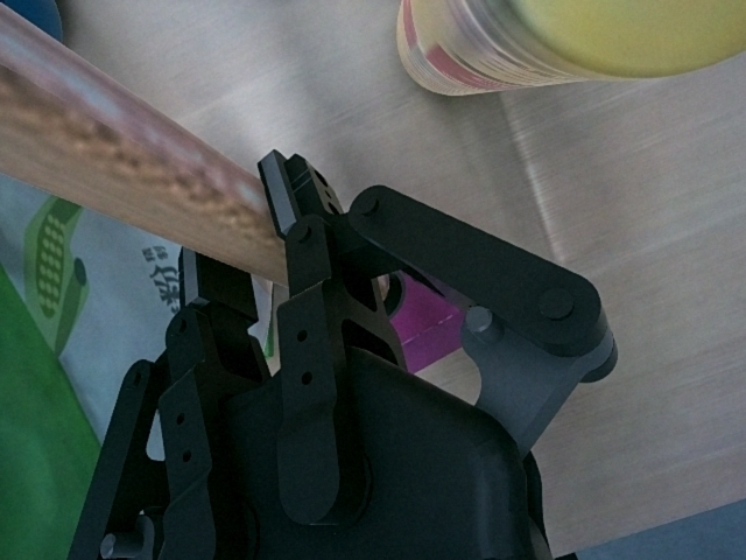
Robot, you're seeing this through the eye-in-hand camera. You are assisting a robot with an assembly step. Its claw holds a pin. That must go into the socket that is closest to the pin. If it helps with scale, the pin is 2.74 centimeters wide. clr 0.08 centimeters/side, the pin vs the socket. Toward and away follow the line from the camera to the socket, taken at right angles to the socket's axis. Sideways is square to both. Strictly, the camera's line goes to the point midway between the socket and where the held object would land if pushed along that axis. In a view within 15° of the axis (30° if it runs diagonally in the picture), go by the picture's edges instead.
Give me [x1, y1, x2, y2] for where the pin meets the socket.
[180, 110, 450, 380]
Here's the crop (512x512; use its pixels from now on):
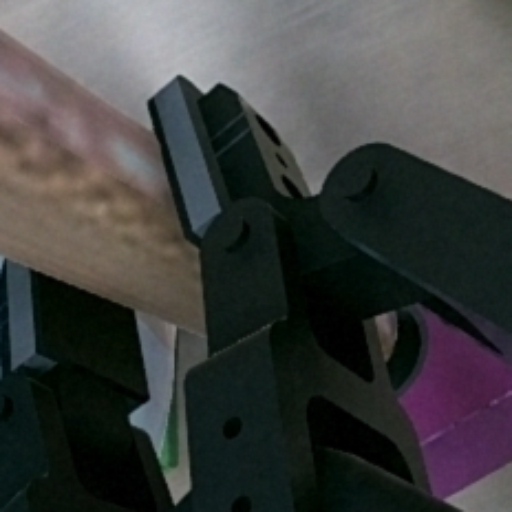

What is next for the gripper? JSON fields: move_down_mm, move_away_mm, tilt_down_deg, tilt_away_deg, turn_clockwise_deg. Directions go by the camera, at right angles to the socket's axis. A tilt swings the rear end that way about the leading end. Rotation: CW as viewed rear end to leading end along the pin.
{"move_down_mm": 0.0, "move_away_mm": -0.5, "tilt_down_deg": -7, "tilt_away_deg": 9, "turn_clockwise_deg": 0}
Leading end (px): (348, 334)
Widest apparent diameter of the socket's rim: 115 px
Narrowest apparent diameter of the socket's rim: 91 px
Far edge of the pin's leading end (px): (312, 304)
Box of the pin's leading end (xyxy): [299, 280, 399, 389]
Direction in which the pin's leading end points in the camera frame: [0.45, 0.26, 0.86]
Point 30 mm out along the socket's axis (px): (306, 297)
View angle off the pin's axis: 31.7 degrees
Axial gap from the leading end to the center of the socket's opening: 9.8 mm
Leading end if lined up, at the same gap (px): (349, 335)
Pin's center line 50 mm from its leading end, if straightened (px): (227, 226)
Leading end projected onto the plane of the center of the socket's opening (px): (366, 350)
